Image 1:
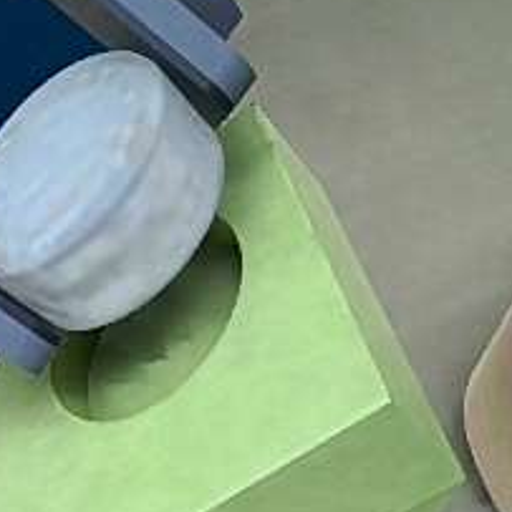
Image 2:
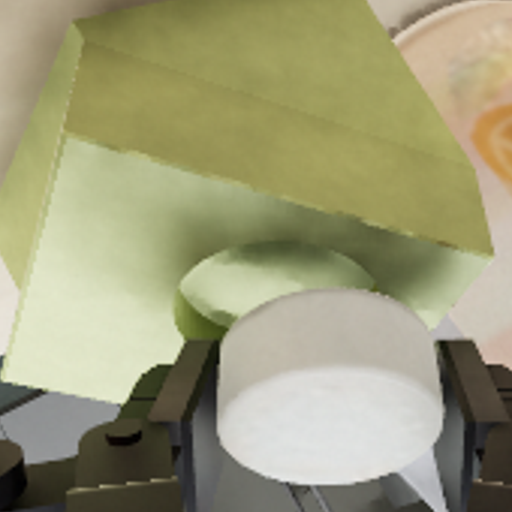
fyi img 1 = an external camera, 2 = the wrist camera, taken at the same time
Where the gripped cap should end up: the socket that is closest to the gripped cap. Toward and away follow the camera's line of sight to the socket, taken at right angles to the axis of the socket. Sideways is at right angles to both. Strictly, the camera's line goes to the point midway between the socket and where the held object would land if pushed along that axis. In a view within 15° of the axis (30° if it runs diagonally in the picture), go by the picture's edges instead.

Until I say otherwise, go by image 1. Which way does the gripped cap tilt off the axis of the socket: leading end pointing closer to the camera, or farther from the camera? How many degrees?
1° farther
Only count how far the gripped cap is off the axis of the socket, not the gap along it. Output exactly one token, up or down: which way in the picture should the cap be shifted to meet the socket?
down
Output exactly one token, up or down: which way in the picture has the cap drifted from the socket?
up
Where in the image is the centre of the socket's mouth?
(139, 311)
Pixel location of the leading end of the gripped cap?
(123, 224)
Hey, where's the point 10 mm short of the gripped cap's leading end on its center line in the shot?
(81, 184)
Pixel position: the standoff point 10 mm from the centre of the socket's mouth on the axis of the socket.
(99, 278)
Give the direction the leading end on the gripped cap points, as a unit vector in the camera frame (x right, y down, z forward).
[0.59, 0.42, 0.69]
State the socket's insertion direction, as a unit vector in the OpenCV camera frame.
[0.60, 0.42, 0.68]
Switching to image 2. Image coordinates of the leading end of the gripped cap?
(326, 354)
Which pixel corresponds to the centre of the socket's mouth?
(277, 313)
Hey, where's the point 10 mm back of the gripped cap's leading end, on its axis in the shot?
(328, 400)
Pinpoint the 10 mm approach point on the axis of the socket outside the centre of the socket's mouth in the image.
(277, 355)
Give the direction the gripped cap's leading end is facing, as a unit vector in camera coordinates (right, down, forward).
[-0.03, -0.78, 0.62]
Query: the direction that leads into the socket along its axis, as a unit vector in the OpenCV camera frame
[-0.03, -0.78, 0.63]
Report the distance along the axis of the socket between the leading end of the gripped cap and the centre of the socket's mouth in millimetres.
12 mm
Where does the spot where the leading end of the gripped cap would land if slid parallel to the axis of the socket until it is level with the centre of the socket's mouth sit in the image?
(323, 305)
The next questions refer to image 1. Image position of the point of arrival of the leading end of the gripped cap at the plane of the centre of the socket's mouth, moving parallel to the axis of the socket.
(168, 265)
